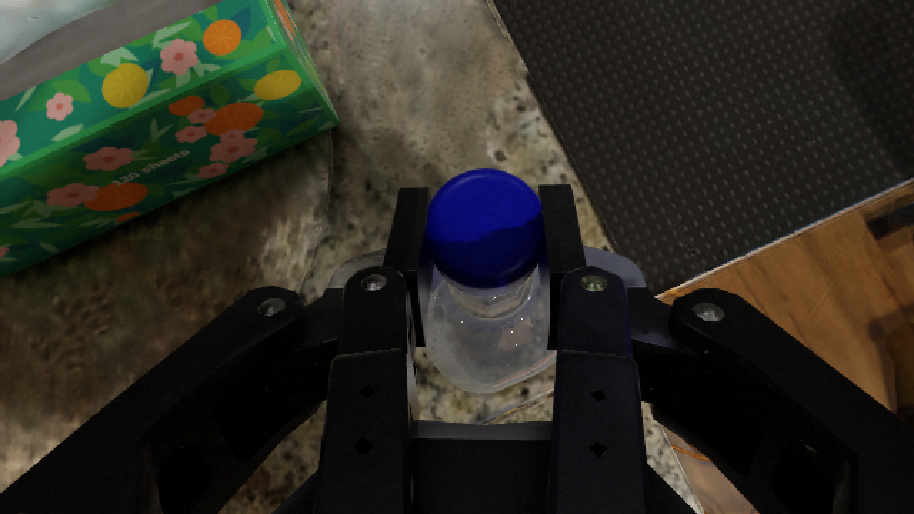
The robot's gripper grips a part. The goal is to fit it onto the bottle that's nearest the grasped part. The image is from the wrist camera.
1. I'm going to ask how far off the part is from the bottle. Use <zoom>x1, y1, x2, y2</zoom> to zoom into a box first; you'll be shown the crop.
<zoom>360, 130, 600, 370</zoom>
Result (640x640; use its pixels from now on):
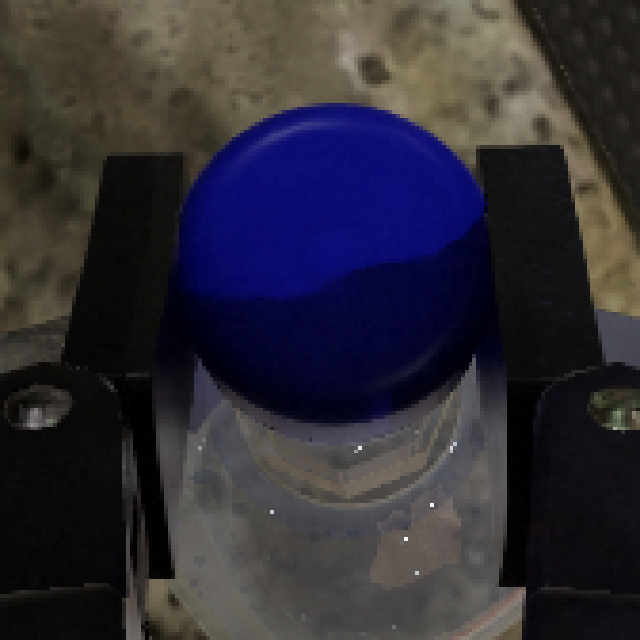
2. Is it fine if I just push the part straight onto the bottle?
No. Shift the part 5.7 mm toward the bottom of the picture. Then slide it straight on.
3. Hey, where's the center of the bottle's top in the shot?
[343, 368]
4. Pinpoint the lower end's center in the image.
[336, 300]
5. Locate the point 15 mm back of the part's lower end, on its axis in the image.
[334, 266]
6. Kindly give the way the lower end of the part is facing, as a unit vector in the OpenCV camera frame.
[0.06, 0.18, 0.98]
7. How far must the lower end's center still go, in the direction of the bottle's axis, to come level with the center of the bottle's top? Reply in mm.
Unclear when looking along the axis: about 0 to 11 mm. A side view would settle it.
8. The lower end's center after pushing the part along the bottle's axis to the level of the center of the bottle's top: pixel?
[338, 314]
